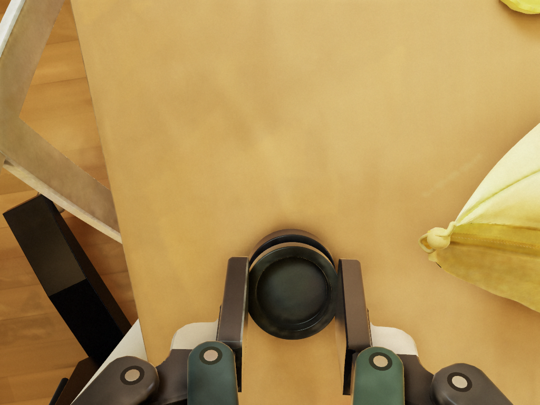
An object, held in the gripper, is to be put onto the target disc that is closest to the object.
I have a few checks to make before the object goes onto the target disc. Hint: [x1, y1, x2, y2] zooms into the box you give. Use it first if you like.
[210, 230, 360, 380]
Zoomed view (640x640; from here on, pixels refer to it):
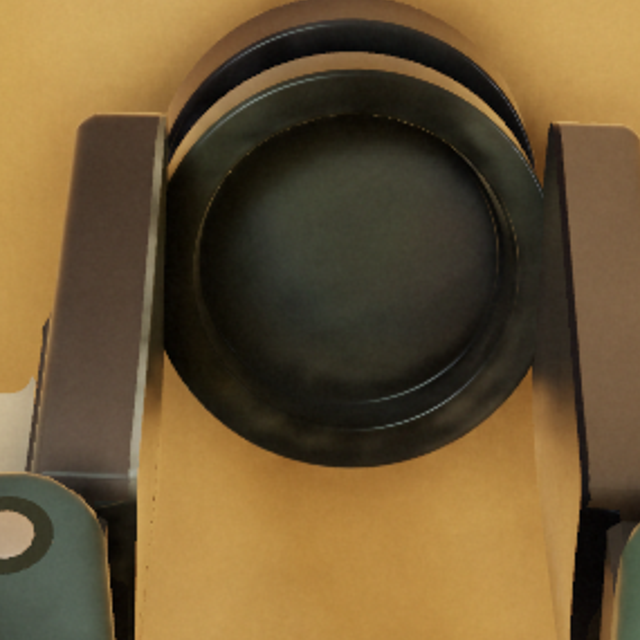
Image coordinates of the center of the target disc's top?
(347, 203)
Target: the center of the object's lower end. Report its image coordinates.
(348, 245)
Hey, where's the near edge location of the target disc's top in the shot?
(319, 21)
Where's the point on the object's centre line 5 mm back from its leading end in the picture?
(352, 263)
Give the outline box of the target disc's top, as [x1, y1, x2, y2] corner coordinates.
[155, 23, 537, 378]
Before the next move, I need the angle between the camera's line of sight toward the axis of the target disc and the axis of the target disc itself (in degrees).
23
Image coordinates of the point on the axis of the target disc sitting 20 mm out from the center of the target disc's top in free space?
(364, 311)
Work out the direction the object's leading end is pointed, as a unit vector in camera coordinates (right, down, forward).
[-0.02, -0.13, 0.99]
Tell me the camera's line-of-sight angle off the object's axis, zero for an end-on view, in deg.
16
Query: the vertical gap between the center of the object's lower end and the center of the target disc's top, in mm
6.4
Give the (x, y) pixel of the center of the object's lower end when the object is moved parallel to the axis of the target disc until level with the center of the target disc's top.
(343, 213)
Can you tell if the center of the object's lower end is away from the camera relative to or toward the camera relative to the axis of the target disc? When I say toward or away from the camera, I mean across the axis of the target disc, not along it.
Away
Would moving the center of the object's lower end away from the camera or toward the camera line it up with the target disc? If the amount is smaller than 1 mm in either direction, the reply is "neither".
neither
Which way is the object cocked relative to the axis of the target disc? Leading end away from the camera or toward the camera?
Away
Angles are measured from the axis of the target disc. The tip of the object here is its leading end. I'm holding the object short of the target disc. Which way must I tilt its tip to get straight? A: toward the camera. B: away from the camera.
A
